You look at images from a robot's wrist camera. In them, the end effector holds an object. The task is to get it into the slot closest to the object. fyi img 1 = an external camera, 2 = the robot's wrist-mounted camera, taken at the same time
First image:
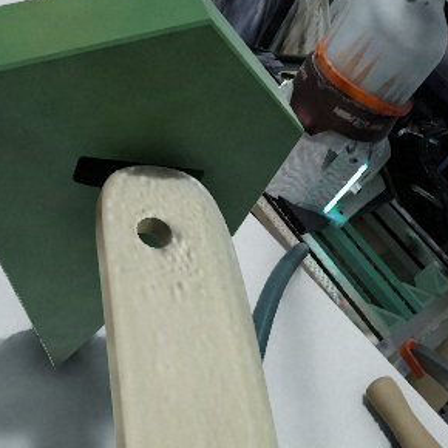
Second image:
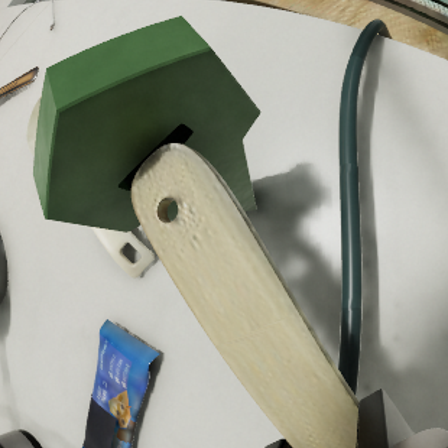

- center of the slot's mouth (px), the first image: [141, 177]
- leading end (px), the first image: [154, 172]
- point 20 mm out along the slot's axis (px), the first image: [159, 247]
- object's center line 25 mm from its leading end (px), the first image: [171, 271]
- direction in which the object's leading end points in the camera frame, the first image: [-0.23, -0.81, 0.55]
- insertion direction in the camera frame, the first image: [-0.31, -0.74, 0.59]
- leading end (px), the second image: [154, 157]
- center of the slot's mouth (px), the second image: [155, 159]
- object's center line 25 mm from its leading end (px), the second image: [192, 223]
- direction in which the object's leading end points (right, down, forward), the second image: [-0.57, -0.82, 0.10]
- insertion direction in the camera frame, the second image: [-0.57, -0.79, 0.20]
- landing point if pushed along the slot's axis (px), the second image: [151, 152]
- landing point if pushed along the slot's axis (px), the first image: [152, 166]
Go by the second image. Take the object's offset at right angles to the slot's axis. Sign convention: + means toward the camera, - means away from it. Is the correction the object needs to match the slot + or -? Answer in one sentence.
The correction is -.
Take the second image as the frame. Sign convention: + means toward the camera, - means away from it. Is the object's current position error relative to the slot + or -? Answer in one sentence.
The error is +.
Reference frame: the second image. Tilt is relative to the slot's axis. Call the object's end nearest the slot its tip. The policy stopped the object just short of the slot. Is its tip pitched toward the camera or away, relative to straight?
Its tip is pitched toward the camera.
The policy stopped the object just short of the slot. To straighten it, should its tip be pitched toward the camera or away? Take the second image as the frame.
Its tip should be pitched away from the camera.
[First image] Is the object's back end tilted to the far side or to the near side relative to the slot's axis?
far side
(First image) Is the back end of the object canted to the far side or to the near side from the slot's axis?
far side
